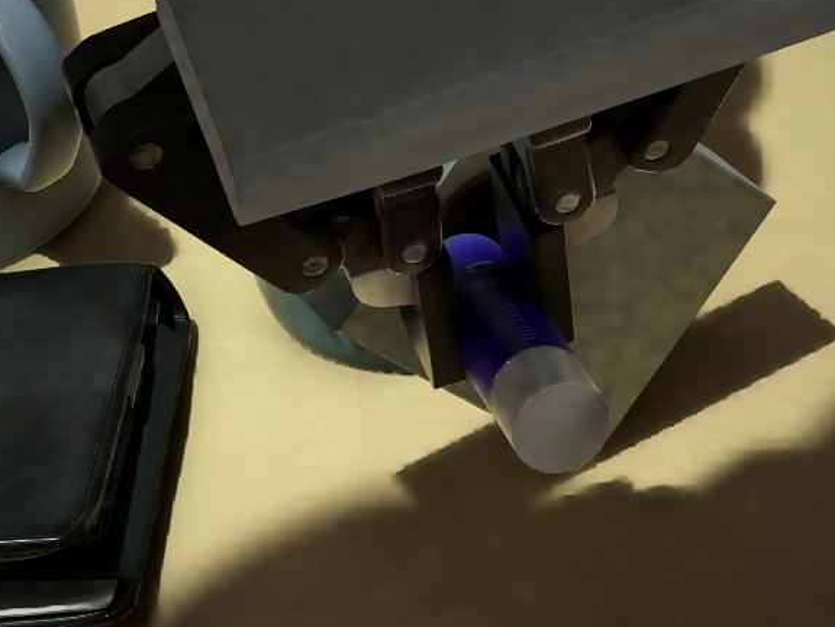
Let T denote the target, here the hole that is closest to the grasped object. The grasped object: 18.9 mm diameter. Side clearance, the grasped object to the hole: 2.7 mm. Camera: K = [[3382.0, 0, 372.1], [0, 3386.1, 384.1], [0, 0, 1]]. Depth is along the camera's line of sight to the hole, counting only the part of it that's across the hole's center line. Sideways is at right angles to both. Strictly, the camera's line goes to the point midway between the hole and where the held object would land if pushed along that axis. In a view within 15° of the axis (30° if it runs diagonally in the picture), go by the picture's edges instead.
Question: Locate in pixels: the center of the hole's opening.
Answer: x=491, y=230

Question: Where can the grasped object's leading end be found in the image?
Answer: x=462, y=276

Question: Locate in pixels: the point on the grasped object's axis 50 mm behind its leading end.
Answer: x=535, y=387

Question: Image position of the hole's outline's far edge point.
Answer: x=525, y=261

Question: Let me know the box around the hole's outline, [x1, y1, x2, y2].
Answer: [438, 174, 544, 284]

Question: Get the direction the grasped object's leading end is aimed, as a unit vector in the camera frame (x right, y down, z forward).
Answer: [-0.25, -0.44, 0.86]

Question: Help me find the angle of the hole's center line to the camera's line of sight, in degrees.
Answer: 41°

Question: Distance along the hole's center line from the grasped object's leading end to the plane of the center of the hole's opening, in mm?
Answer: 6.1 mm

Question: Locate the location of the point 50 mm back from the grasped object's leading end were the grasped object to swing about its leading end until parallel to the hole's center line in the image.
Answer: x=593, y=395

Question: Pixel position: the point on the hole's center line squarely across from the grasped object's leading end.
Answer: x=506, y=243

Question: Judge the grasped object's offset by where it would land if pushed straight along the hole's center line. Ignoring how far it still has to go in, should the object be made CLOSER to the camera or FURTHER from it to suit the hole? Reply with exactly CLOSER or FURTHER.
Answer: FURTHER

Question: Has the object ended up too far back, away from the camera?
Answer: No

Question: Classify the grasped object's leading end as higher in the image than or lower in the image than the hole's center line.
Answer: lower

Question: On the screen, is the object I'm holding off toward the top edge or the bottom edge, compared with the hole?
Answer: bottom

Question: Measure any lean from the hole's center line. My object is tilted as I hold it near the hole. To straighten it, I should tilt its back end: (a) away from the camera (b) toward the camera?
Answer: a

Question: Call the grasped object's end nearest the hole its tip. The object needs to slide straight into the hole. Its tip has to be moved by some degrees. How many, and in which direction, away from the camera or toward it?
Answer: 13 degrees, toward the camera.

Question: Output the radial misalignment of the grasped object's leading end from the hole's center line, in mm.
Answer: 11.0 mm
